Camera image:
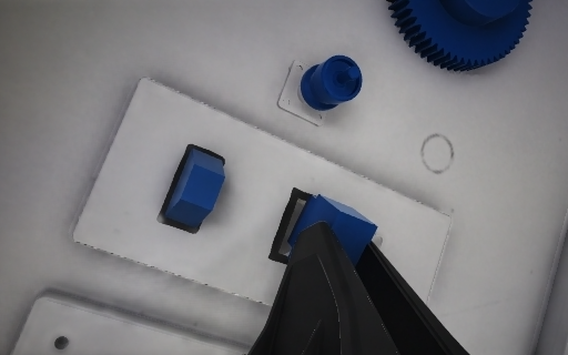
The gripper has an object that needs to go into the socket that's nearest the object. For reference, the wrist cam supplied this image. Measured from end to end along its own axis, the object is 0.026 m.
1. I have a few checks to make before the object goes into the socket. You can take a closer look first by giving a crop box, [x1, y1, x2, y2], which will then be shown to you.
[220, 140, 370, 290]
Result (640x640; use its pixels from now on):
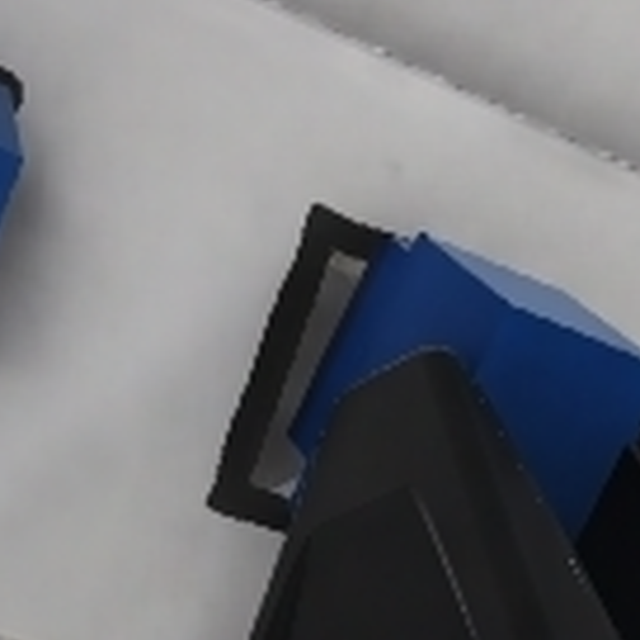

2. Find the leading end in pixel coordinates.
(379, 350)

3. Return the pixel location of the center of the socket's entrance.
(349, 387)

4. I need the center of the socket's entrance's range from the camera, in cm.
14.9 cm

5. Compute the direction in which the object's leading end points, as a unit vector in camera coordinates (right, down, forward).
[-0.27, -0.24, 0.93]

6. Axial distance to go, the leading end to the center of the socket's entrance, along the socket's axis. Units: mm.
3 mm

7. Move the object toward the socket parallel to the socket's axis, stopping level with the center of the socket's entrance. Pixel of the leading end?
(365, 348)

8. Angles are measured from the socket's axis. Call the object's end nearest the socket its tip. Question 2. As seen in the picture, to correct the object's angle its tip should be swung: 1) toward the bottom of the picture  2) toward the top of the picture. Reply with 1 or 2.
1

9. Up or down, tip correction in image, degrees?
Down 16°

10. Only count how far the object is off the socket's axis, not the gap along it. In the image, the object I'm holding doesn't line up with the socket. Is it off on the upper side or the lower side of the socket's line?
upper

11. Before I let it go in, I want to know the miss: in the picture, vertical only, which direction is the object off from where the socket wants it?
Up

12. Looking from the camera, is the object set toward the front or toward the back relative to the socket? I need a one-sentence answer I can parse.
It is set toward the back.
